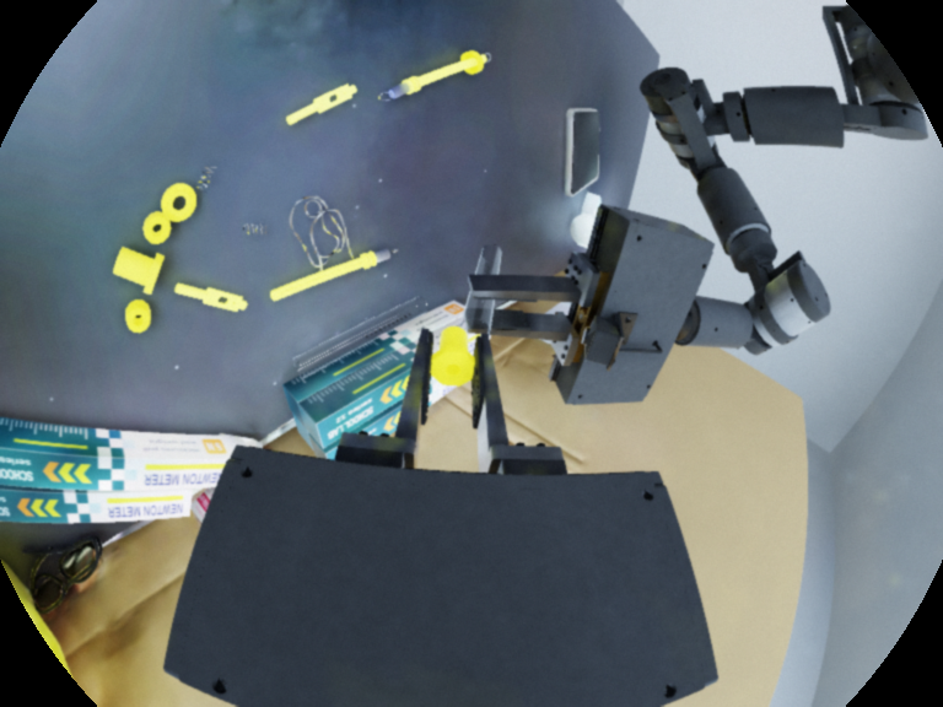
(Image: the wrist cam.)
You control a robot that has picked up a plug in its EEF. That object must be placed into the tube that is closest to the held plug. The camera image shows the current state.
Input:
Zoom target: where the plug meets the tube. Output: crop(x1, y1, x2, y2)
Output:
crop(400, 300, 530, 430)
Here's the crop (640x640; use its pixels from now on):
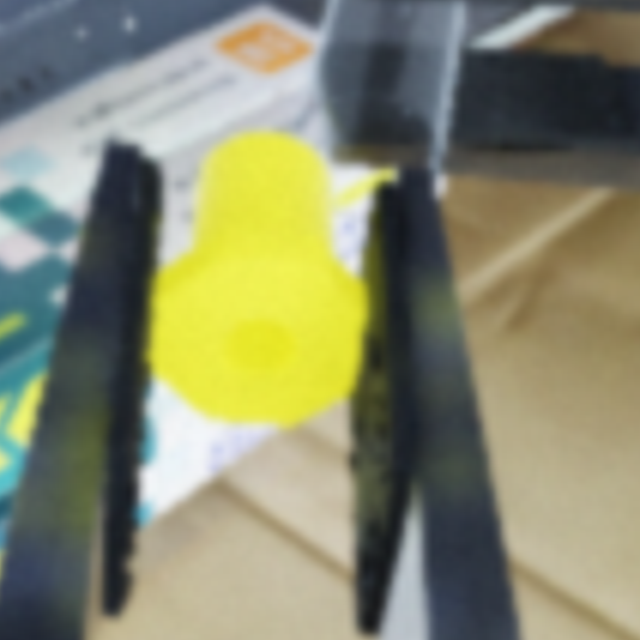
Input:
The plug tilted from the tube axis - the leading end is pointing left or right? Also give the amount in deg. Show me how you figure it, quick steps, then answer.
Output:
Leading end at (264, 185)
20 mm back along its center line: (260, 295)
If it were straight, that would be at (234, 285)
The difference has a component of 27.8 px right
At about 9.22 px/mm, that's 27.8 / 9.22 = 3.0 mm
Its rear end leans asin(3.0 / 20) = 9° that way, so its leading end points left
=> Left, 9°
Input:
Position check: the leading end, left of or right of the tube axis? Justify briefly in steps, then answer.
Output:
Leading end at (264, 185), tube at (364, 159)
Gap along the axis ≈ 9.4 mm
Pushed straight in, it lands at (277, 143)
Its miss has a component of 88.2 px left
Scale that way ≈ 8.21 px/mm
Offset = 88.2 / 8.21 = 10.7 mm
=> Left
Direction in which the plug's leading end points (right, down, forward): [-0.02, -0.64, 0.77]
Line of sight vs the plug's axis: 37°
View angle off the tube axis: 33°
